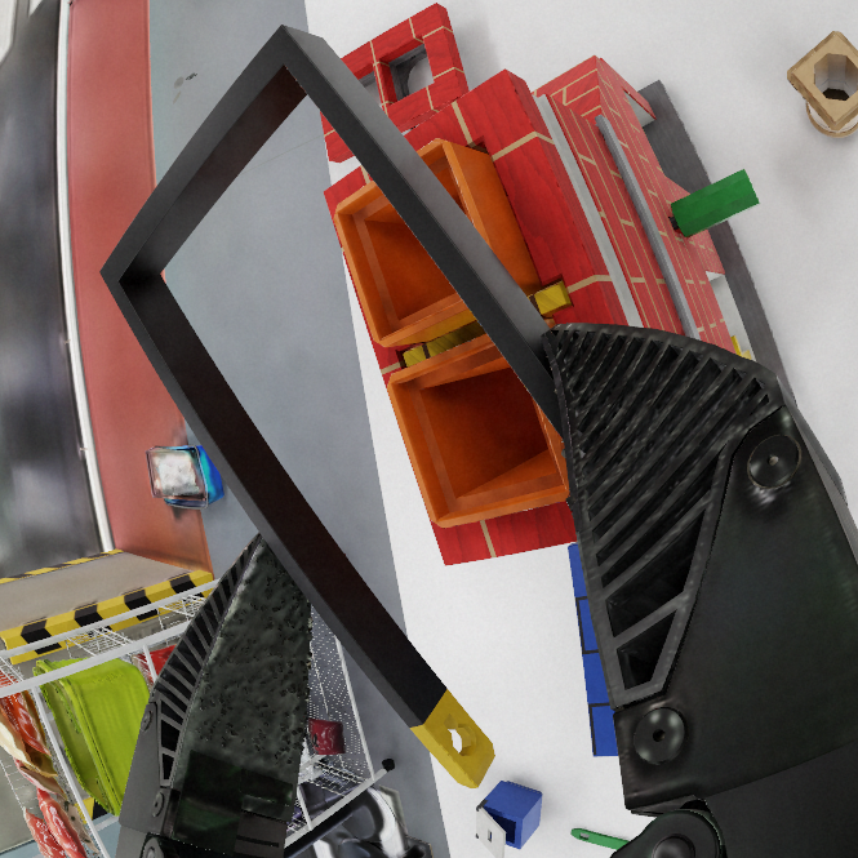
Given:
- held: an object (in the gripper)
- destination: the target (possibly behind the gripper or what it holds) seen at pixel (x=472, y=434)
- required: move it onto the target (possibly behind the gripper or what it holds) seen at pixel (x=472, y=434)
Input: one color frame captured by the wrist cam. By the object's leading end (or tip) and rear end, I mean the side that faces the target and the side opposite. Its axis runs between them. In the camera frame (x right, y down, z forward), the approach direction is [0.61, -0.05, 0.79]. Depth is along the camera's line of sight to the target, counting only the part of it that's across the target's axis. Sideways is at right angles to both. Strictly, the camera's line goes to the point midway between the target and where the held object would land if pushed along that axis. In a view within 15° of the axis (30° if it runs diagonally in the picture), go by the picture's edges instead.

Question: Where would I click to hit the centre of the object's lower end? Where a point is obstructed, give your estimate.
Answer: (416, 451)

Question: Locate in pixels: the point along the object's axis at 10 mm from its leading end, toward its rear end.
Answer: (393, 470)

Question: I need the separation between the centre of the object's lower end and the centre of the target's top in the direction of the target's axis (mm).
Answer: 25.7

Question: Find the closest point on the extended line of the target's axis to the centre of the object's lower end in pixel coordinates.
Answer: (408, 457)

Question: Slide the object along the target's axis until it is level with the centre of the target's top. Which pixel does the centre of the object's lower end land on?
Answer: (480, 428)

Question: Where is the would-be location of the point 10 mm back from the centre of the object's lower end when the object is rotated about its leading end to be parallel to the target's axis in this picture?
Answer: (386, 462)

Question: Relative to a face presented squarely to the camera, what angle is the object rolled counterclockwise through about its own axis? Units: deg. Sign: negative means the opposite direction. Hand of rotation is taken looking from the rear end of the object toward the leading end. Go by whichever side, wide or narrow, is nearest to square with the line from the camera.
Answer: -5

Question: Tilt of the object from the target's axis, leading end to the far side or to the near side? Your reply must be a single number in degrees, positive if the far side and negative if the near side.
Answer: +6

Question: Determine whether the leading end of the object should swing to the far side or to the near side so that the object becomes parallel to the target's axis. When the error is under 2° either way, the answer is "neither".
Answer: Near side

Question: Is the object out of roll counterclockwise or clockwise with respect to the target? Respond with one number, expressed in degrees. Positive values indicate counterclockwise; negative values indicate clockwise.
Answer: +13

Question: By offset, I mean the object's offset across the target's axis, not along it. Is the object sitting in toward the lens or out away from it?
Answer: in

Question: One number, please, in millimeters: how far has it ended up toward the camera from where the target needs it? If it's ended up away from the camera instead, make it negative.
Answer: +2.6 mm

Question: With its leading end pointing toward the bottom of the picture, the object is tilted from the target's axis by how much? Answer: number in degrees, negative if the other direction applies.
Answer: -11

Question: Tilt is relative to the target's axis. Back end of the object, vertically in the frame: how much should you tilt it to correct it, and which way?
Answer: 11°, up

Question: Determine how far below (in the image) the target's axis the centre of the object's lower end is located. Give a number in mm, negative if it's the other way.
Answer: -0.5

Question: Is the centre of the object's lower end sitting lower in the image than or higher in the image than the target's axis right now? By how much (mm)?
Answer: 0.5 mm higher
